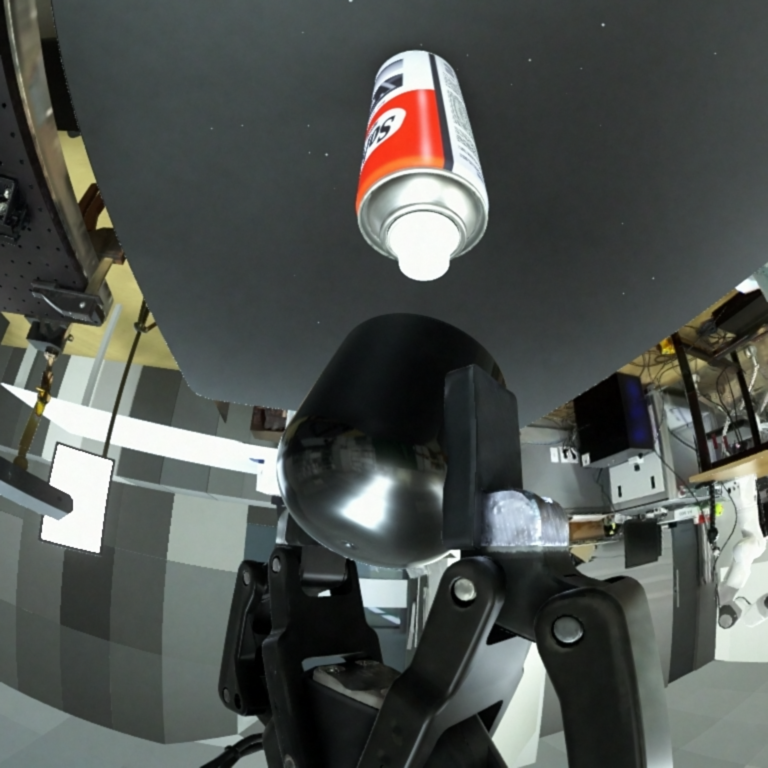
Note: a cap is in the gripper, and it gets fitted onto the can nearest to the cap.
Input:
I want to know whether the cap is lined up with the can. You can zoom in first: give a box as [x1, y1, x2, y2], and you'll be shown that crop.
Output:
[190, 180, 630, 620]
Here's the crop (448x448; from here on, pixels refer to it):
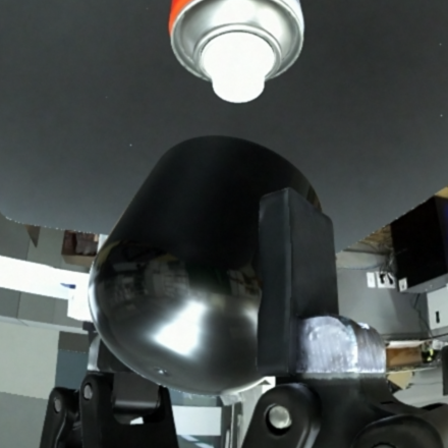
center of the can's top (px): [238, 87]
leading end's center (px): [233, 212]
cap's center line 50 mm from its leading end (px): [165, 362]
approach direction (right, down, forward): [0.04, -0.91, 0.41]
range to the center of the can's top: 14.0 cm
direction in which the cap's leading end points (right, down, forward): [0.35, -0.66, 0.66]
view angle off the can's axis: 48°
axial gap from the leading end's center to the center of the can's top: 45.2 mm
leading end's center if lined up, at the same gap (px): [239, 207]
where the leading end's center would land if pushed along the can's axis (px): [233, 93]
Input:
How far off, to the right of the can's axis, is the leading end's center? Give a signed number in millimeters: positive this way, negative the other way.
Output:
-1.9
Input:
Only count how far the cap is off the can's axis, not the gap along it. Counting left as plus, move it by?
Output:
-1.9 mm
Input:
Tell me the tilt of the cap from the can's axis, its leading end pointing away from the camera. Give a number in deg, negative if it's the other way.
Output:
22
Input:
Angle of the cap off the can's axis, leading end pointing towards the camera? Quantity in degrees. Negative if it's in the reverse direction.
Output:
-22
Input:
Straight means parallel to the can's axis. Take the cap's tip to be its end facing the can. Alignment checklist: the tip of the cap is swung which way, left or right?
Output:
right
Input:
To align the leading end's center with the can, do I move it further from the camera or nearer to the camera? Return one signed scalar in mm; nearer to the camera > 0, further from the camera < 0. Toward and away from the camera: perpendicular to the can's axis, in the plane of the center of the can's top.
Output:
3.1
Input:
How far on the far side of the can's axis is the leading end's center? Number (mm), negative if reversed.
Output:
3.1
